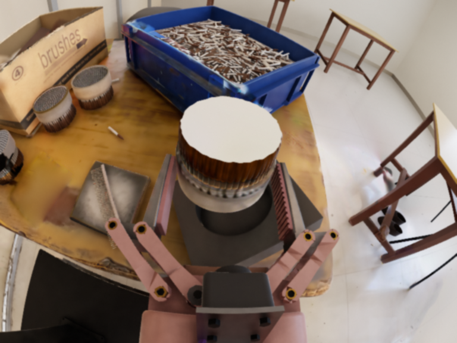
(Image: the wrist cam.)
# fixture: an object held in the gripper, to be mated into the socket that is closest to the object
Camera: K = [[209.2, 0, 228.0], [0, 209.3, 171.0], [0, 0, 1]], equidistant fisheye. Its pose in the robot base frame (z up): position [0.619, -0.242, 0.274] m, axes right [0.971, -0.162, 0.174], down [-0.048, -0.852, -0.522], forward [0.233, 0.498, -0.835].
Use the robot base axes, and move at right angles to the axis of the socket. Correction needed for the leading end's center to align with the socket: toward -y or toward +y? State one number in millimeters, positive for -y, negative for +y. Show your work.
Move to the right ≈ 0.2 mm, along [0.94, 0.15, 0.32]
Move further from the camera ≈ 0.4 mm, along [-0.07, 0.96, -0.26]
y: 0.2 × 0.15 + 0.4 × 0.96 = 0.4 mm
Answer: -0.4
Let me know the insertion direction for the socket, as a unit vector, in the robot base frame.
[0.35, -0.23, -0.91]
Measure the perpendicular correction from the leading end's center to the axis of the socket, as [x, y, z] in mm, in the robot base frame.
[0.2, 0.5, 0.0]
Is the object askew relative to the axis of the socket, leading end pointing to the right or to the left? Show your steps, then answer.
Leading end at (222, 172)
50 mm back along its center line: (230, 131)
If it were straight, that would be at (207, 129)
The difference has a component of 21.1 px to the right
At about 1.35 px/mm, that's 21.1 / 1.35 = 15.6 mm
Its back end leans asin(15.6 / 50) = 18° that way, so its leading end points to the left
Answer: left
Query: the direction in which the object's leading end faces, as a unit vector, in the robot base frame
[0.02, -0.11, -0.99]
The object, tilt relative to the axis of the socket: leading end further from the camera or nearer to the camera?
further
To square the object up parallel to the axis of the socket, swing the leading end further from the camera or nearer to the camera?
nearer
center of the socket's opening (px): (232, 199)
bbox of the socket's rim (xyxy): [195, 169, 272, 235]
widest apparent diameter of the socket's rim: 79 px
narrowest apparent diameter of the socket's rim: 64 px
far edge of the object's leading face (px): (213, 141)
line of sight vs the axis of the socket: 36°
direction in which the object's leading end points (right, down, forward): [-0.13, 0.61, 0.78]
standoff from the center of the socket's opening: 45.4 mm
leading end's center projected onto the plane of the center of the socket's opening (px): (232, 200)
